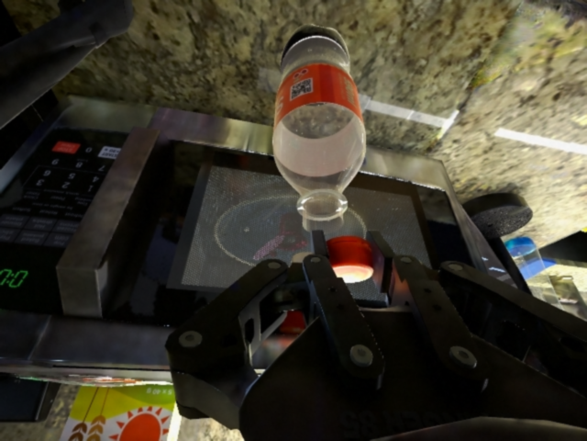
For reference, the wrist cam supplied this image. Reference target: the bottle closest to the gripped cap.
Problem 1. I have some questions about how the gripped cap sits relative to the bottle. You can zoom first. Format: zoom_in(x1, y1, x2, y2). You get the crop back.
zoom_in(250, 150, 420, 320)
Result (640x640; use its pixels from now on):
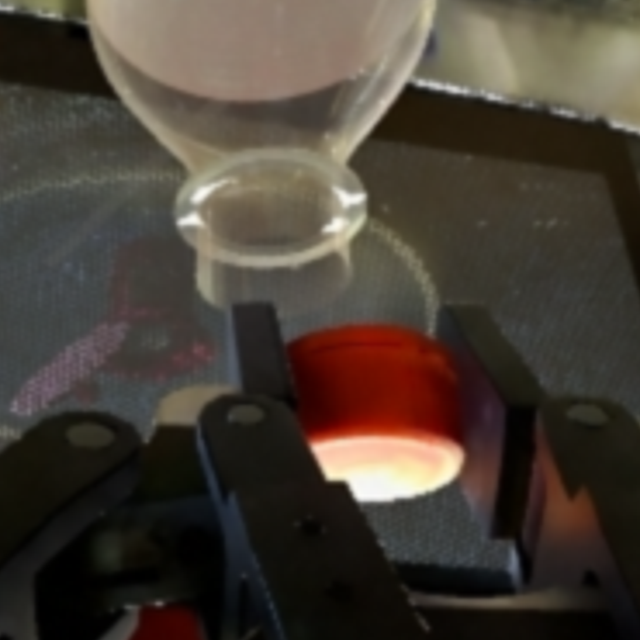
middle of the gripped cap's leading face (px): (358, 370)
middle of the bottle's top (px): (270, 216)
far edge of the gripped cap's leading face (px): (359, 409)
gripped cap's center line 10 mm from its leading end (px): (363, 428)
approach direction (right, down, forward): [0.02, -0.83, 0.55]
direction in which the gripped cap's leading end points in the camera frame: [0.03, -0.84, 0.54]
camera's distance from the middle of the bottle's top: 17.3 cm
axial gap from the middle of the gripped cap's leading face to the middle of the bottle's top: 28.1 mm
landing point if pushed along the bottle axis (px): (343, 227)

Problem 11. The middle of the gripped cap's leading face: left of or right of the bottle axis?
right

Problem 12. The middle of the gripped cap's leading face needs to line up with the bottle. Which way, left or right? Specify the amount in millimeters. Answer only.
12.5 mm left

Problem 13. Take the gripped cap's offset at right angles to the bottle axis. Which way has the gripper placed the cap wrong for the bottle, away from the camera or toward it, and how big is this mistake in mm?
Away from the camera, 5.0 mm.

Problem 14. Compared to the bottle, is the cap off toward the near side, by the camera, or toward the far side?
Toward the far side, 5.0 mm.
